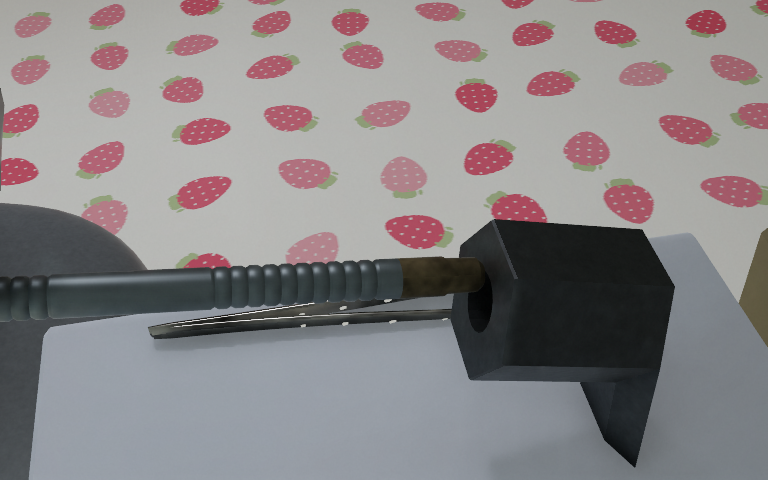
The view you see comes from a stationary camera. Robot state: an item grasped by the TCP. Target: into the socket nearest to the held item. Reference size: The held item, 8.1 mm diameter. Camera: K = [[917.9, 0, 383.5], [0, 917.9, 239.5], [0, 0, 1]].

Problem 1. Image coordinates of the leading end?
(480, 274)
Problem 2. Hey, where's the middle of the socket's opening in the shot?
(479, 300)
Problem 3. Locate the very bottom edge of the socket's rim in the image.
(478, 333)
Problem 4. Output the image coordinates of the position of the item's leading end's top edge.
(479, 256)
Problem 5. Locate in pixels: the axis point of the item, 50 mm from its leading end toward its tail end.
(237, 286)
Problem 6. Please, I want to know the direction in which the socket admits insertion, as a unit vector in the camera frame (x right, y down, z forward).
[0.96, 0.06, 0.29]
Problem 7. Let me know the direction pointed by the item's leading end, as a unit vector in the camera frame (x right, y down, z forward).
[0.96, -0.04, 0.26]
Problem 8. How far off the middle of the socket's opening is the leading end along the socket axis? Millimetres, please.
1 mm
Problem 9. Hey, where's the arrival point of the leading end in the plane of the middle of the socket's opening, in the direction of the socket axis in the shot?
(487, 274)
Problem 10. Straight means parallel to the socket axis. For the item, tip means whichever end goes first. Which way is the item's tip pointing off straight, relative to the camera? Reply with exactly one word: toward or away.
toward
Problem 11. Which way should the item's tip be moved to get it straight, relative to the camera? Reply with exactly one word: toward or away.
away
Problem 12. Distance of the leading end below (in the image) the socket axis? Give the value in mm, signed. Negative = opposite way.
-6
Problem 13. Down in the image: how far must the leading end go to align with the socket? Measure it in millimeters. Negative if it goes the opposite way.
6
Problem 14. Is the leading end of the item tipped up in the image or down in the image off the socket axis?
Up
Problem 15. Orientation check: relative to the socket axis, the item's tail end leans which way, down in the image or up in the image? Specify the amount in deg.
Down, 5°
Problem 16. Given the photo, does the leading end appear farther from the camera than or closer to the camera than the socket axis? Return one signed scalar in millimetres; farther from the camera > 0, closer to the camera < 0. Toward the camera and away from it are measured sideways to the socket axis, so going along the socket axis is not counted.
-3
